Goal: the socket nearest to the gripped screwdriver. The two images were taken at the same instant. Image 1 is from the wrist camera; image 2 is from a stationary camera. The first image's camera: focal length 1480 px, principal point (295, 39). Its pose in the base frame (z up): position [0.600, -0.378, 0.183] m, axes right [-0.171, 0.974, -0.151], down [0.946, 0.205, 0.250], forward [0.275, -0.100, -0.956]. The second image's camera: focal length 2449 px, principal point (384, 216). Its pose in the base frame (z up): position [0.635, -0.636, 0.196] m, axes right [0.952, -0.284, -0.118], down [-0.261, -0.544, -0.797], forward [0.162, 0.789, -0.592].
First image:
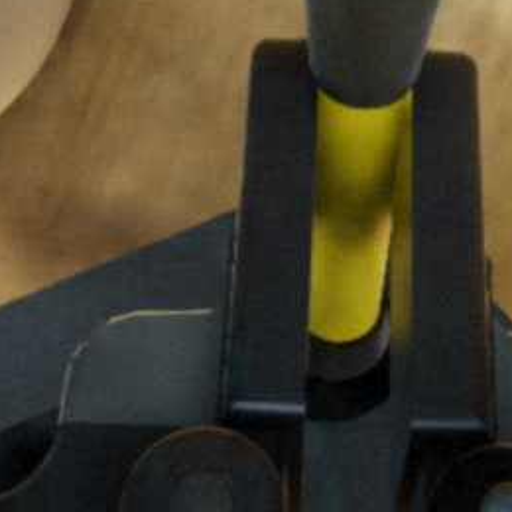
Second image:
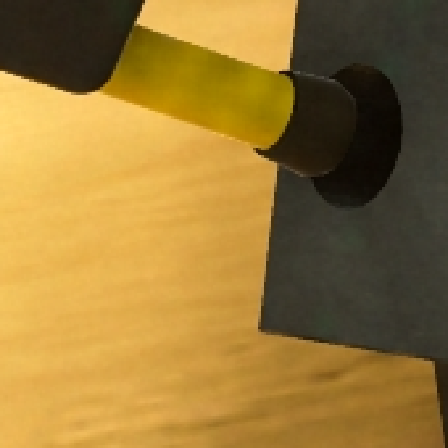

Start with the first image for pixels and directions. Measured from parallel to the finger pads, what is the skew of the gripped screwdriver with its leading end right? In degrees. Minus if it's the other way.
-1
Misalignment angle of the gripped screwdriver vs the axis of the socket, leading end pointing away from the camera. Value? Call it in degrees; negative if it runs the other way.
9
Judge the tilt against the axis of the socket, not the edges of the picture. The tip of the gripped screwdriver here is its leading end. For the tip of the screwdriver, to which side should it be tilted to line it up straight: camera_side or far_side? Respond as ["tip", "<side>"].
["tip", "camera_side"]
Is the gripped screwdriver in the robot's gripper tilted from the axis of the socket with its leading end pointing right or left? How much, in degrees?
11° left
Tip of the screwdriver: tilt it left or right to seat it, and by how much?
Right by 11°
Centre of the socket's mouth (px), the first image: (334, 351)
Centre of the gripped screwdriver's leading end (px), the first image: (334, 337)
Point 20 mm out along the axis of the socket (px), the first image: (301, 259)
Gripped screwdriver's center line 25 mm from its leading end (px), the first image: (345, 233)
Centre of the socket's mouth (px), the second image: (352, 136)
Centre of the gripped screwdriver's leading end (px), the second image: (332, 132)
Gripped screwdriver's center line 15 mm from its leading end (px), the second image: (231, 97)
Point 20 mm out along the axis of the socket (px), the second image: (228, 117)
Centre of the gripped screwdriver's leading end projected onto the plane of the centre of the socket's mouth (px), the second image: (350, 135)
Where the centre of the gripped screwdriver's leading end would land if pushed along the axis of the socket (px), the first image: (338, 350)
